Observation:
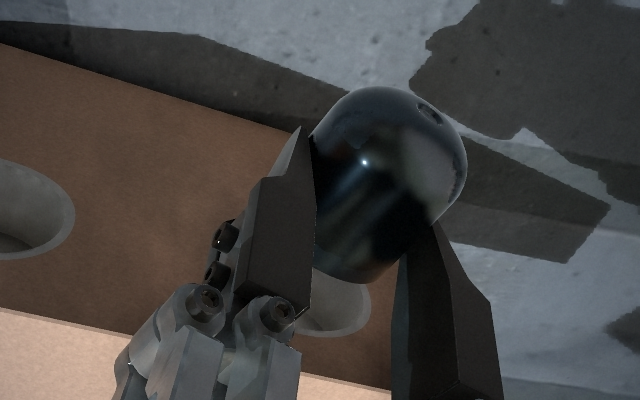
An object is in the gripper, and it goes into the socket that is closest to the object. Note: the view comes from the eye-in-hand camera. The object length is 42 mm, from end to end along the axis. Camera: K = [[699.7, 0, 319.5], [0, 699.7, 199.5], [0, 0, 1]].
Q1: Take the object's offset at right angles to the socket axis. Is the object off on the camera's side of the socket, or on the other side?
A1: the other side

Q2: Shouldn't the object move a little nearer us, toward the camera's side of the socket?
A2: Yes

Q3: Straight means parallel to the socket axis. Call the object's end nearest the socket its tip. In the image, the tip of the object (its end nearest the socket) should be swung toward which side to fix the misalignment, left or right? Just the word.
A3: right

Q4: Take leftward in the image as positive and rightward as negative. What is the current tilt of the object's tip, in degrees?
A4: 12.1°

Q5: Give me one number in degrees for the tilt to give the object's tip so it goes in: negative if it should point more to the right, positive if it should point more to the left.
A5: -12.1°
